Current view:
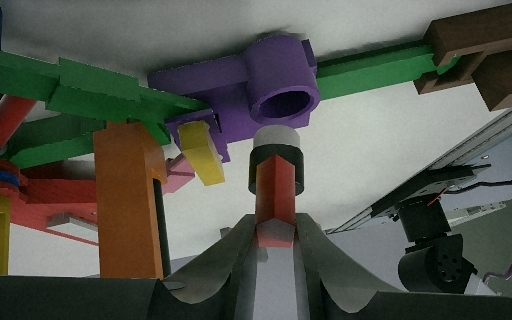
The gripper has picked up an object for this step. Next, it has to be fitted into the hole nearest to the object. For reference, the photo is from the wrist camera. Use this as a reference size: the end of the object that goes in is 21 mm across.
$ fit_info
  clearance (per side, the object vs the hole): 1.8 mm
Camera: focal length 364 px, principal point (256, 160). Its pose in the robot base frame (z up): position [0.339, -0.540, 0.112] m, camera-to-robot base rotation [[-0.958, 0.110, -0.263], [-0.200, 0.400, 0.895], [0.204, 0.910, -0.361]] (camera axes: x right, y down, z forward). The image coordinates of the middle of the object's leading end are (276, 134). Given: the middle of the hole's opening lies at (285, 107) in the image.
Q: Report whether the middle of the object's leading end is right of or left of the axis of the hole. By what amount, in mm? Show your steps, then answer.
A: Leading end at (276, 134), hole at (285, 107)
Gap along the axis ≈ 12.7 mm
Pushed straight in, it lands at (270, 110)
Its miss has a component of 15.0 px left
Scale that way ≈ 2.15 px/mm
Offset = 15.0 / 2.15 = 7.0 mm
=> Left, 7.0 mm
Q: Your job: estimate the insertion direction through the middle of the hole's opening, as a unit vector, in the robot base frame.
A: [0.00, 0.00, -1.00]
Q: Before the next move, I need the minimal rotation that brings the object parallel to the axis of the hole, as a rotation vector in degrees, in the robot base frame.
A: [-1, -14, 0]
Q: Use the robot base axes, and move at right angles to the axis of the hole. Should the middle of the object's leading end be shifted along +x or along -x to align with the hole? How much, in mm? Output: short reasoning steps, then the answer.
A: Move right ≈ 7.0 mm, along [-0.93, -0.38, 0.00]
Move farther from the camera ≈ 0.8 mm, along [-0.38, 0.93, 0.00]
x: 7.0 × -0.93 + 0.8 × -0.38 = -6.8 mm
=> -x, 6.8 mm
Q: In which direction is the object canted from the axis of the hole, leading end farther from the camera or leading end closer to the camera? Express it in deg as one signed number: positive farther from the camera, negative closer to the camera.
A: 6
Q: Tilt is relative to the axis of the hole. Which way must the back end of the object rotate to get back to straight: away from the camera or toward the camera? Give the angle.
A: Away from the camera, 6°
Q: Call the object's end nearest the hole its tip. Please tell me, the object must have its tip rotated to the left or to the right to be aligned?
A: To the left.
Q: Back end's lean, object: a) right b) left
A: b
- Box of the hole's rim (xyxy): [257, 91, 313, 121]
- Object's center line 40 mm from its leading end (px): (275, 221)
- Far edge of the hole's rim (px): (288, 120)
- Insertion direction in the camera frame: [-0.20, -0.91, 0.36]
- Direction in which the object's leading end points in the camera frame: [0.04, -0.91, 0.42]
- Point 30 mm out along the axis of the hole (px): (301, 166)
